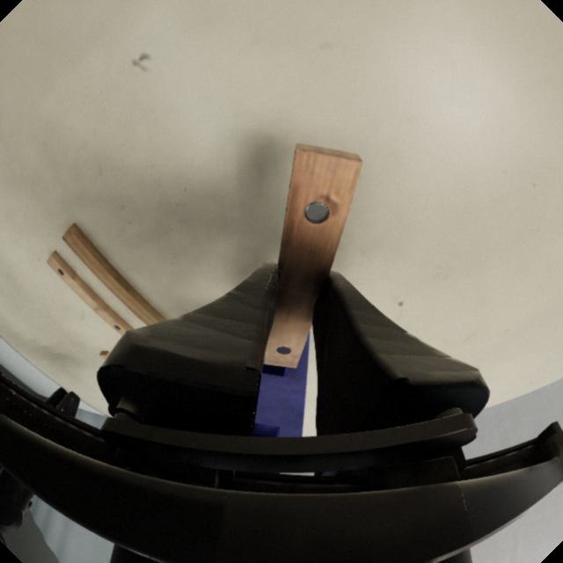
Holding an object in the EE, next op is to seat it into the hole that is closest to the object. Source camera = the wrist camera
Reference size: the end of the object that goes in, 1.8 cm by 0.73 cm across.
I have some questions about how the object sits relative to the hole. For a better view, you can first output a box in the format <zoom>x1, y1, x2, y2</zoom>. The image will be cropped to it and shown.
<zoom>230, 280, 360, 410</zoom>
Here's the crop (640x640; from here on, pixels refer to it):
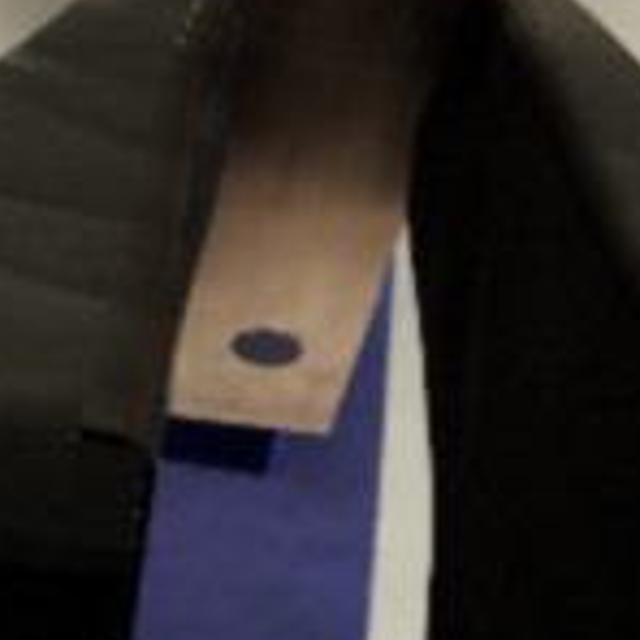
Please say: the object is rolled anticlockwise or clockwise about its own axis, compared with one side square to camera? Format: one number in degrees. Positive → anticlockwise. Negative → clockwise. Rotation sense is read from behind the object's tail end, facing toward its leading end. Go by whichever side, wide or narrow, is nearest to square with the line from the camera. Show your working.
Across its leading end, its midline runs from (169, 387) to (329, 407)
Square to the camera, that would run from (171, 378) to (328, 415)
So it's rolled about 7° anticlockwise
=> +7
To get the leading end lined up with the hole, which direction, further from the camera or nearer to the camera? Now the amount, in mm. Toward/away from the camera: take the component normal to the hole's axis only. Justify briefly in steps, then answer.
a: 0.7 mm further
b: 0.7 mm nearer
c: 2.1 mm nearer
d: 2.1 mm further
Leading end at (250, 397), hole at (180, 410)
Gap along the axis ≈ 2.1 mm
Pushed straight in, it lands at (248, 406)
Its miss has a component of 16.2 px further from the camera
Scale that way ≈ 7.79 px/mm
Offset = 16.2 / 7.79 = 2.1 mm
=> c
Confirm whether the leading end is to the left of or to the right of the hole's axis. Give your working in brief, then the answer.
Leading end at (250, 397), hole at (180, 410)
Gap along the axis ≈ 2.1 mm
Pushed straight in, it lands at (248, 406)
Its miss has a component of 65.6 px to the right
Scale that way ≈ 9.01 px/mm
Offset = 65.6 / 9.01 = 7.3 mm
=> Right
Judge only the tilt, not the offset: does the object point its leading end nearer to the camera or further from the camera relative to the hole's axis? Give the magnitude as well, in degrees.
0 degrees
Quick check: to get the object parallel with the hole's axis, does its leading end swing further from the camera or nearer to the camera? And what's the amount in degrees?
0 degrees
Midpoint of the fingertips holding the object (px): (329, 55)
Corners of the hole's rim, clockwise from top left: (87, 344), (291, 378), (279, 478), (65, 442)
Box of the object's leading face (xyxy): [165, 359, 331, 435]
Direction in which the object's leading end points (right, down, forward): [-0.12, 0.71, 0.69]
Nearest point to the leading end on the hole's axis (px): (181, 402)
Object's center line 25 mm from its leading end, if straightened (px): (278, 271)
